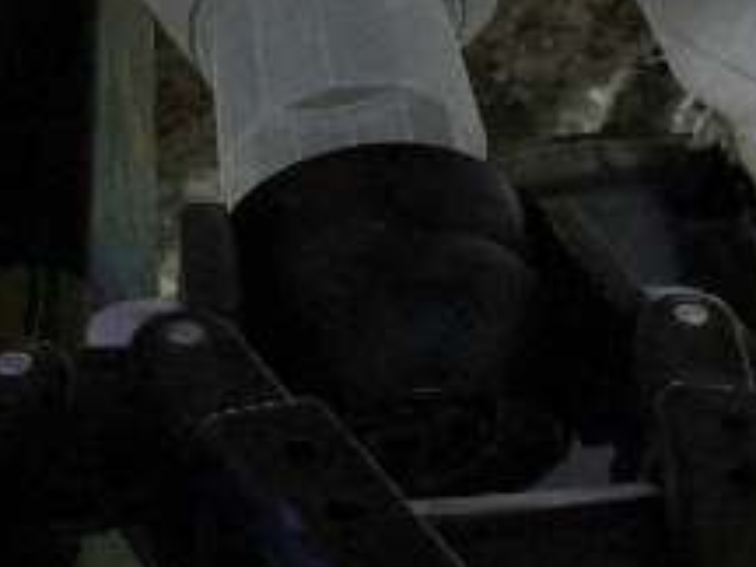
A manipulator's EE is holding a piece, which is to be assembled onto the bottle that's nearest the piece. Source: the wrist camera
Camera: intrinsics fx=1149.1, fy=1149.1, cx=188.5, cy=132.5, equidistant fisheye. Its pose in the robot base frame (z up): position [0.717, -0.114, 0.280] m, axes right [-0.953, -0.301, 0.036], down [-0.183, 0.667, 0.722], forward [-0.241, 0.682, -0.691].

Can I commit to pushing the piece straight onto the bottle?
No. Tilt the piece's back end 3.0° nearer to the camera, pivoting on its leading end. Shift the piece 8.5 mm nearer to the camera. Then guide it straight on.
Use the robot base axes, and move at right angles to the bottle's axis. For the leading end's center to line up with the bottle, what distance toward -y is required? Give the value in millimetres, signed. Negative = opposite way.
7.1
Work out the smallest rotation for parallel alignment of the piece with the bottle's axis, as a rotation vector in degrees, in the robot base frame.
[3, 1, 0]
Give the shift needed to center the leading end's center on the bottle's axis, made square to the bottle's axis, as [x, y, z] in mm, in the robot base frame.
[4.6, -7.1, 0.0]
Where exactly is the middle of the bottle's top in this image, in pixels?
(355, 174)
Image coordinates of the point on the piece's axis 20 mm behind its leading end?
(386, 351)
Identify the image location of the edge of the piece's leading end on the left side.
(219, 264)
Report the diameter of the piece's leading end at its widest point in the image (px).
303 px
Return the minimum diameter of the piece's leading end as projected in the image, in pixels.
173 px
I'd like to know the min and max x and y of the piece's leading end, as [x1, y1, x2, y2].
[216, 140, 517, 319]
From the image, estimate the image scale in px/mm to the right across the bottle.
6.6
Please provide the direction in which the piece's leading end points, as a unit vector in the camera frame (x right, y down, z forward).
[-0.04, -0.76, 0.65]
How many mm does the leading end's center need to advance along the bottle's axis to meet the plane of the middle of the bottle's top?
6.1 mm
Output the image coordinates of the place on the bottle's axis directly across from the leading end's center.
(360, 205)
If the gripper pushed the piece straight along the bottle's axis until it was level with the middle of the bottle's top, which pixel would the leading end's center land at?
(363, 209)
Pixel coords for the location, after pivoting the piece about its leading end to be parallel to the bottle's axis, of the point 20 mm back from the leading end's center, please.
(386, 347)
